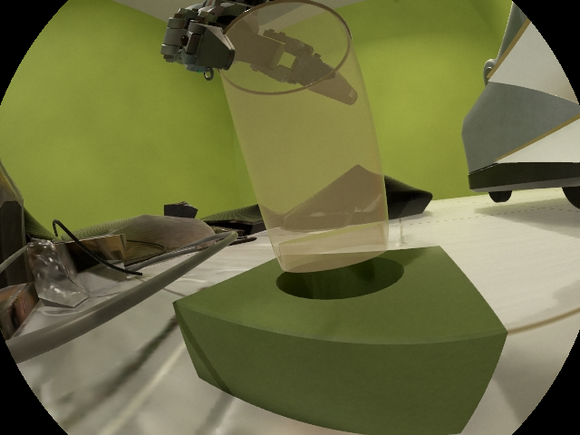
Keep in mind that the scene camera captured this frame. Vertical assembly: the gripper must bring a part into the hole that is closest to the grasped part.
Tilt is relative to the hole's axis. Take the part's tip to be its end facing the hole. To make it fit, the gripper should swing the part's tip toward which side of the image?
Left
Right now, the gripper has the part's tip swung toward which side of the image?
Right
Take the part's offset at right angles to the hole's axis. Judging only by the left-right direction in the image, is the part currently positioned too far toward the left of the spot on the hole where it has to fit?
Yes
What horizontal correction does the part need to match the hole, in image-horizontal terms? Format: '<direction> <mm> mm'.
right 1.3 mm
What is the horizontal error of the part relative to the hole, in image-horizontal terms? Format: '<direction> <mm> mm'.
left 1.3 mm
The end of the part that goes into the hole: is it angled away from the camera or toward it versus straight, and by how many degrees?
Toward the camera, 4°
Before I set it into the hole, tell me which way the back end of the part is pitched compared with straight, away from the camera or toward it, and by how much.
Away from the camera by 4°
